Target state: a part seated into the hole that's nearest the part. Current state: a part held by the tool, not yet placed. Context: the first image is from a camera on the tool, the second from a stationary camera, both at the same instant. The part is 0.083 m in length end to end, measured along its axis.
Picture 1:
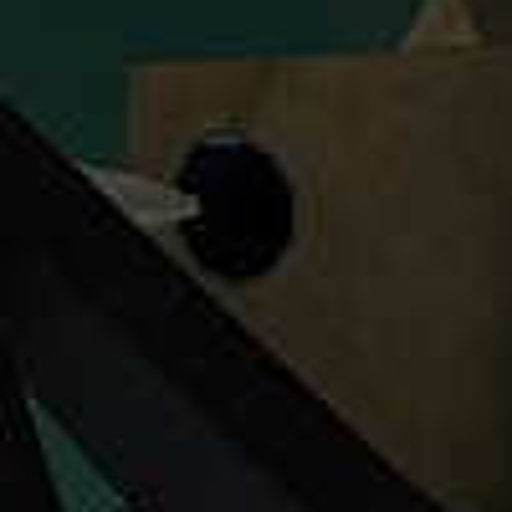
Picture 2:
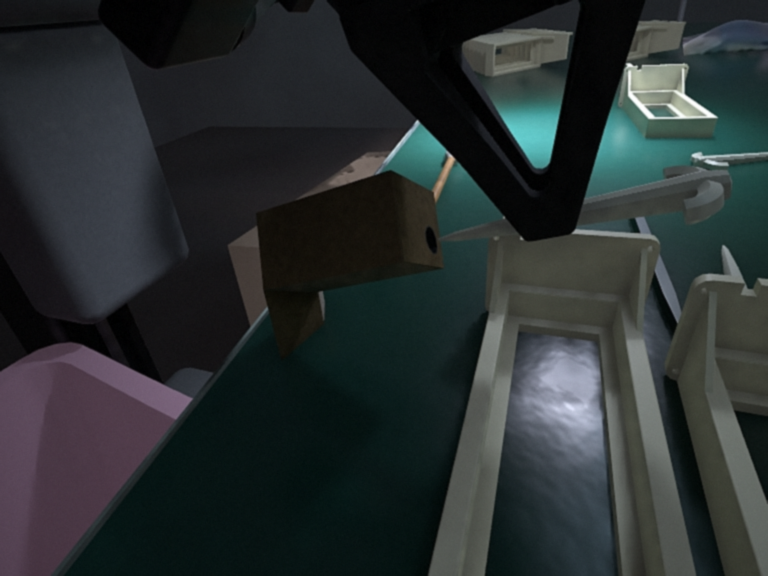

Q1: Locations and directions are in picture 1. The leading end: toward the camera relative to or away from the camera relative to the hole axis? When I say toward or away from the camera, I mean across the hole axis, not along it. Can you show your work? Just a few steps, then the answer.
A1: Picture 1: leading end at (194, 205), hole at (231, 206)
Picture 2: leading end at (438, 239), hole at (431, 240)
Let g be the gap along the axis, d the offset away from picture 1's camera, and s the offset downward in picture 1
s ≈ 0.1 mm
In picture 1 it looks 2.4 mm out along the axis: 0.54 g + 0.84 d = 2.4
In picture 2 it looks 2.4 mm out along the axis: 0.93 g + 0.36 d + 0.09 s = 2.4
Solving: g = 2.0 mm, d = 1.6 mm
Answer: Away

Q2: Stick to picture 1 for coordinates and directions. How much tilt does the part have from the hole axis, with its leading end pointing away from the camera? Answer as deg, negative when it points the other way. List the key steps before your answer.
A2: If it were straight, the part would be seen about 33° from end-on
It's seen about 35° from end-on
Its tail end leans 35 - 33 = 2° away from the camera, so its leading end points toward the camera
Answer: -2
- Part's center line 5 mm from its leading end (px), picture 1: (146, 203)
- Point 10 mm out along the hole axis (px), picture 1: (142, 203)
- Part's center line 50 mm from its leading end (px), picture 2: (594, 209)
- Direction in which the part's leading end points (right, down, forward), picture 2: [-0.88, 0.13, 0.46]
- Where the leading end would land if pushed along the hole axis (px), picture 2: (433, 241)
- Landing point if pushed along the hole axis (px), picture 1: (210, 206)
